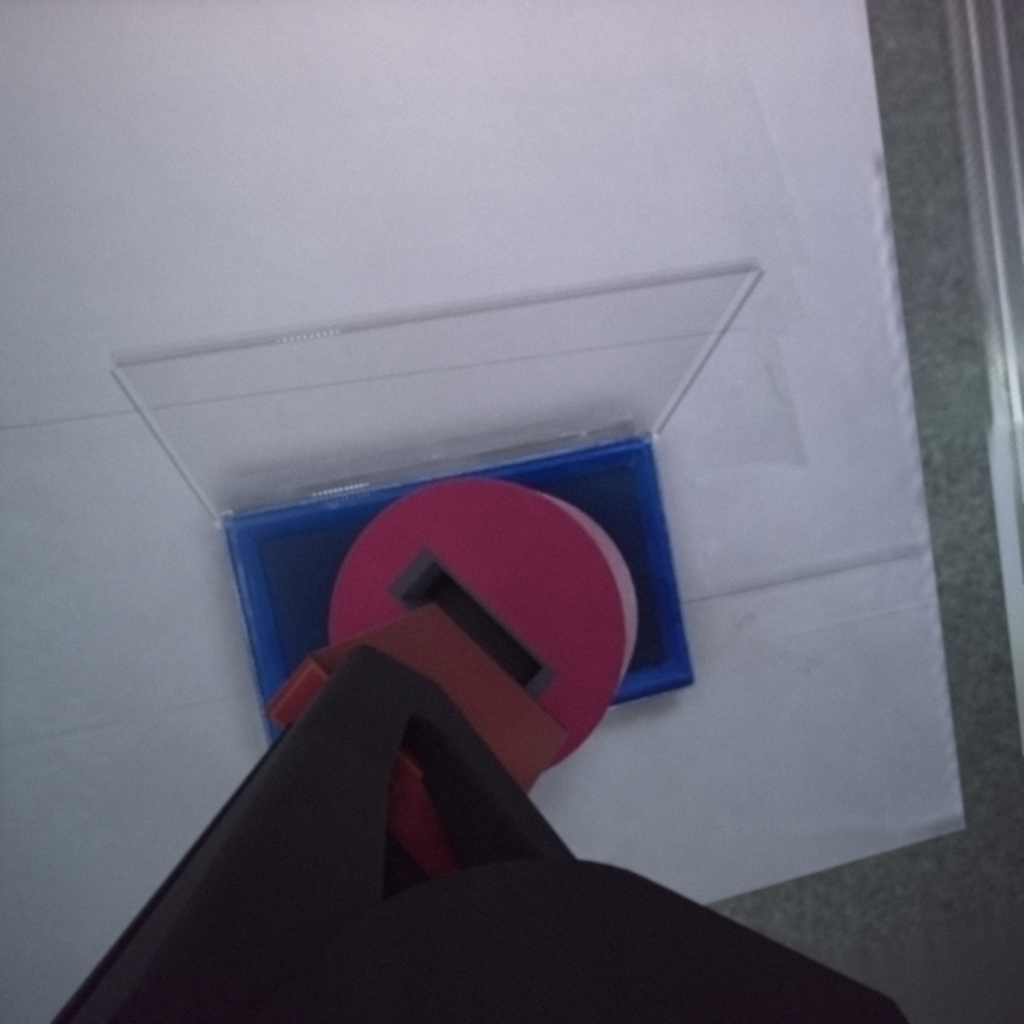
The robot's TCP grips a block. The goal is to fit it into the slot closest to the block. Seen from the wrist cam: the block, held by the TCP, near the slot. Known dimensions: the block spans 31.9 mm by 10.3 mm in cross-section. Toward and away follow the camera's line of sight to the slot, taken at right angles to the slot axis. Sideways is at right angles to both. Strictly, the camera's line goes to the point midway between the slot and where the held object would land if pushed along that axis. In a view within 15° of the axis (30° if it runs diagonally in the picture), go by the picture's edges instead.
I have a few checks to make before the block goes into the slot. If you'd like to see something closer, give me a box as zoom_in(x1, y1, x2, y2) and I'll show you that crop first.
zoom_in(310, 460, 700, 850)
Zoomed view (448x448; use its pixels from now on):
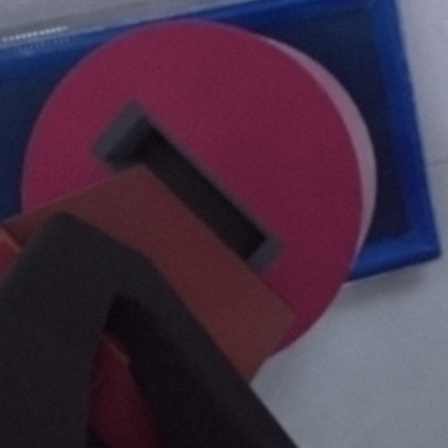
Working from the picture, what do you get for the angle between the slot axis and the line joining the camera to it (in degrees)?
17
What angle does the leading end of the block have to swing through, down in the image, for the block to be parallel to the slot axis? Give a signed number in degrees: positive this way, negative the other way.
+2
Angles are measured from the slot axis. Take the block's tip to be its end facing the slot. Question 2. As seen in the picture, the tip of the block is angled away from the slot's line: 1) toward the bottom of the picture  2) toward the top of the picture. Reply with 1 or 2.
2
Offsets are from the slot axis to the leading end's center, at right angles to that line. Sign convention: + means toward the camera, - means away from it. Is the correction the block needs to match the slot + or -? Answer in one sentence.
The correction is -.
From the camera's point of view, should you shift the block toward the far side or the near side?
The far side
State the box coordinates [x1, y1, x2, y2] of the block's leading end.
[106, 162, 299, 358]
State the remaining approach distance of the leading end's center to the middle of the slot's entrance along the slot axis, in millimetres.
27.8 mm
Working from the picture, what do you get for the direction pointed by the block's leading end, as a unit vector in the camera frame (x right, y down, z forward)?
[0.28, -0.04, 0.96]
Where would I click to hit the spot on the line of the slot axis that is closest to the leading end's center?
x=135, y=216
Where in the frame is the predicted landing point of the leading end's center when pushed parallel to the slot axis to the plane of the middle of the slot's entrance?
x=238, y=231
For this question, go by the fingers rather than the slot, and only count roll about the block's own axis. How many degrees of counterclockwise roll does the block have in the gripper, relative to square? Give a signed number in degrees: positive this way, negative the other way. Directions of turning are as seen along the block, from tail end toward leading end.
+1
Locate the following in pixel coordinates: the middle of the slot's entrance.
x=184, y=196
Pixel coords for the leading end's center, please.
x=200, y=259
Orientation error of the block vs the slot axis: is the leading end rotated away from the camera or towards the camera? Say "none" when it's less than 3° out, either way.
towards
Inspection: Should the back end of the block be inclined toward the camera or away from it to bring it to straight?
The back end should be inclined 5° toward the camera.
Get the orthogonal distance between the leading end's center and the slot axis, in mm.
11.9
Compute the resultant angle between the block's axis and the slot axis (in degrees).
6
